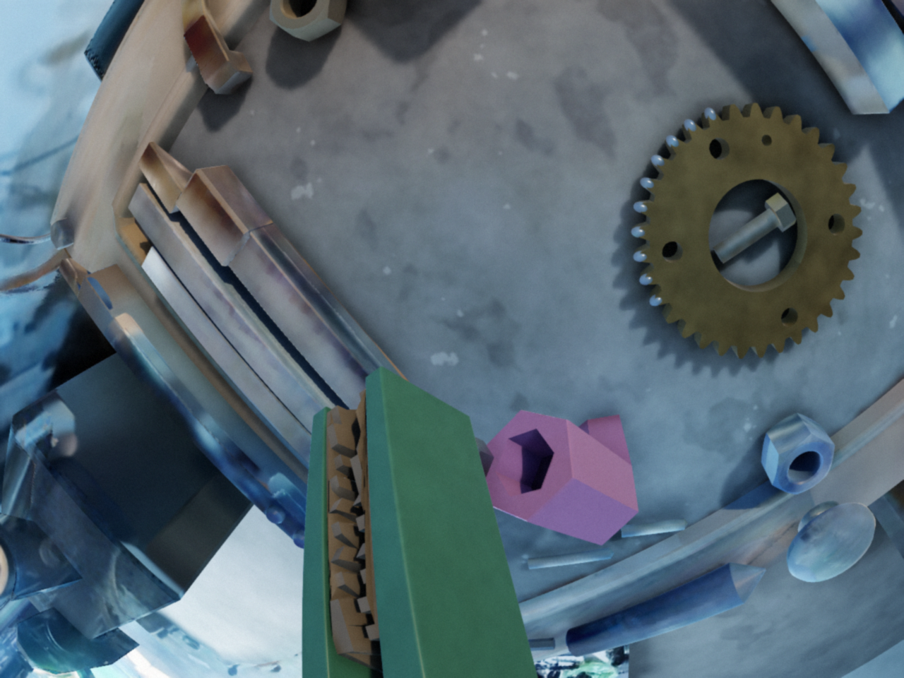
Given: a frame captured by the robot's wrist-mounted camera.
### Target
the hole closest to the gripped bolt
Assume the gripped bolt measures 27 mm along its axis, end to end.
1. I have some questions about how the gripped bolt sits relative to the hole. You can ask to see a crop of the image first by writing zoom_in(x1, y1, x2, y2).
zoom_in(410, 380, 580, 550)
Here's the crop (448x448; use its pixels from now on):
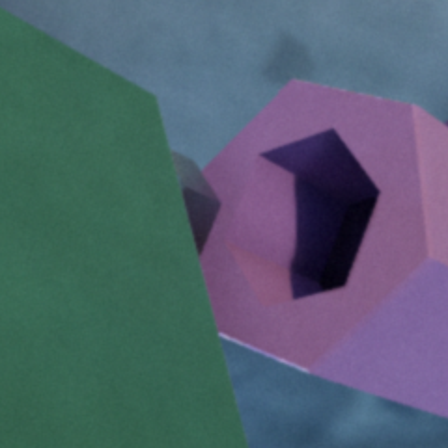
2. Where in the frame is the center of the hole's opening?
[299, 217]
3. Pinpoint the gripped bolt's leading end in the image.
[169, 219]
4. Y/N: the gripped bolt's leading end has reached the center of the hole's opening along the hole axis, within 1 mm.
no
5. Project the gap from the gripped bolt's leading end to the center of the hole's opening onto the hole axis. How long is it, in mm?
9.1 mm
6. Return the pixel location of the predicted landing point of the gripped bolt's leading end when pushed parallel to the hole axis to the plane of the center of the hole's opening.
[231, 248]
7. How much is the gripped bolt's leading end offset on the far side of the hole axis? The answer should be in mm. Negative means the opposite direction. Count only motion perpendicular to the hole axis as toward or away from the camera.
5.5
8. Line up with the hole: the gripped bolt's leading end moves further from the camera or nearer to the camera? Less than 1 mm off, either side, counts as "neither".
nearer
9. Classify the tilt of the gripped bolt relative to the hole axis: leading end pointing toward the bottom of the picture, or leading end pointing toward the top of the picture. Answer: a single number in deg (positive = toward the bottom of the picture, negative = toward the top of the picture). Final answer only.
-1
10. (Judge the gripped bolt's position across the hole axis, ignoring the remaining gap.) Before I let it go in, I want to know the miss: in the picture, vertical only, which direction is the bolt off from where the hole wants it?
Down
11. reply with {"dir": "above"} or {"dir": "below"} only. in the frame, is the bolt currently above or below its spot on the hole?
{"dir": "below"}
